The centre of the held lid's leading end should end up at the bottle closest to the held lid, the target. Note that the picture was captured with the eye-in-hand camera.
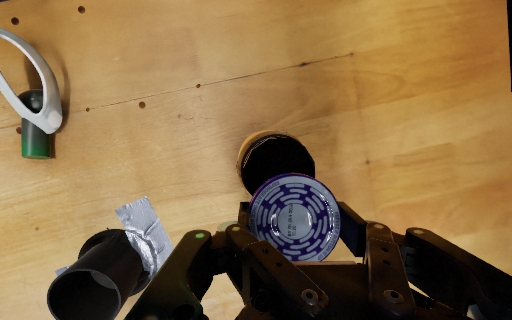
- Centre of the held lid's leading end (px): (292, 218)
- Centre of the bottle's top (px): (280, 174)
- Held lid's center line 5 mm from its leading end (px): (294, 220)
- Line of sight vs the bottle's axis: 15°
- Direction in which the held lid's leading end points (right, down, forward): [-0.03, 0.05, 1.00]

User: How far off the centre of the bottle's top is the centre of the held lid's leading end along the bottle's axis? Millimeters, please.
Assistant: Can't tell exactly from nearly end-on: probably 7 to 26 mm. A side view would settle it.
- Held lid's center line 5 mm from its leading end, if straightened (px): (294, 221)
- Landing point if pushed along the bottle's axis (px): (286, 207)

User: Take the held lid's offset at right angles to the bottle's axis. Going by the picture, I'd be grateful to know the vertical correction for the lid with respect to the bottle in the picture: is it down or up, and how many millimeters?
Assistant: Up, 28 mm

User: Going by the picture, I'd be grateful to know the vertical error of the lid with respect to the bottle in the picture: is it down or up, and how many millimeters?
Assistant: Down, 28 mm

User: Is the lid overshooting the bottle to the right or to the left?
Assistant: right

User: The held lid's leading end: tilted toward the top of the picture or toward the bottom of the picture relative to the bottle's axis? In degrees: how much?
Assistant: 10° down

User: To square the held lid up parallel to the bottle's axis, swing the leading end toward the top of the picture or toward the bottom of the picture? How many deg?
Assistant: 10° up

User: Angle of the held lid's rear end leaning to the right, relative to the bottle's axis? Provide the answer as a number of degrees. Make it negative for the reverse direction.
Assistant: -2
